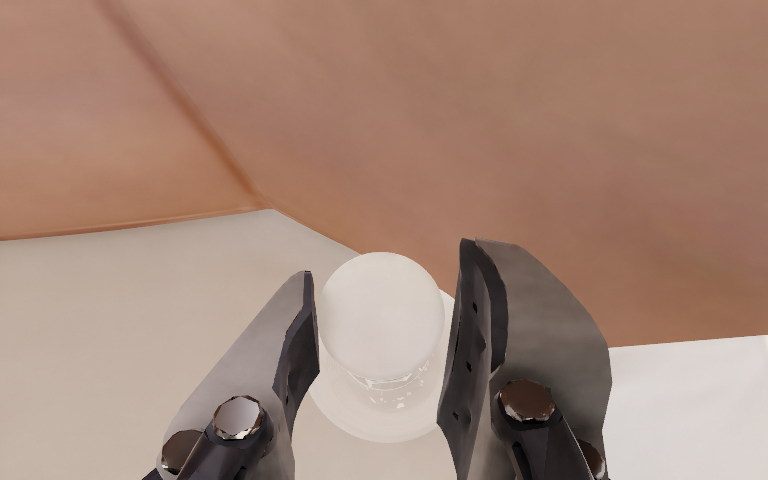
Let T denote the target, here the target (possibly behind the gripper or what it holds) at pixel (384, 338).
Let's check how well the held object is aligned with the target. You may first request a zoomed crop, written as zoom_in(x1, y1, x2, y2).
zoom_in(280, 210, 510, 440)
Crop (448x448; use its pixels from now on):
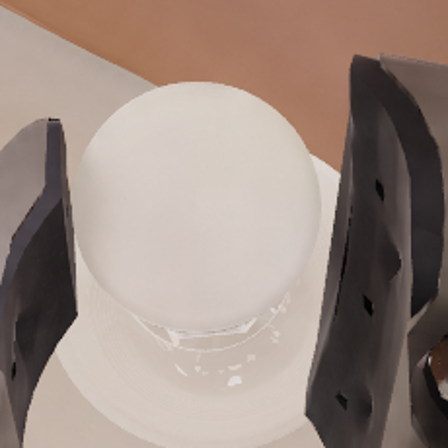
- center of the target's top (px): (203, 251)
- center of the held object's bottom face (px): (197, 215)
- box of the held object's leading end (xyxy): [84, 103, 311, 332]
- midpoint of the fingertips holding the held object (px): (196, 143)
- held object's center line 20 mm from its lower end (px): (195, 200)
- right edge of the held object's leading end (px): (312, 214)

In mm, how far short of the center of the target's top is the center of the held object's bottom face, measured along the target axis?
Unclear from nearly end-on: roughly 2 to 18 mm. A side view would help.
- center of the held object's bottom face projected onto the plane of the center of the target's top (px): (198, 220)

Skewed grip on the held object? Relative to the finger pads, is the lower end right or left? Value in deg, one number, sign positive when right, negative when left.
0.0

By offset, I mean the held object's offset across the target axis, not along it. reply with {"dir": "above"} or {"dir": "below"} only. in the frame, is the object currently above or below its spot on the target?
{"dir": "above"}

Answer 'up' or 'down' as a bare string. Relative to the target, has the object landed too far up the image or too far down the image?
up

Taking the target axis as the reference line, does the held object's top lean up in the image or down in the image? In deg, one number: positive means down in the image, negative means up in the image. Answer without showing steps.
1.0
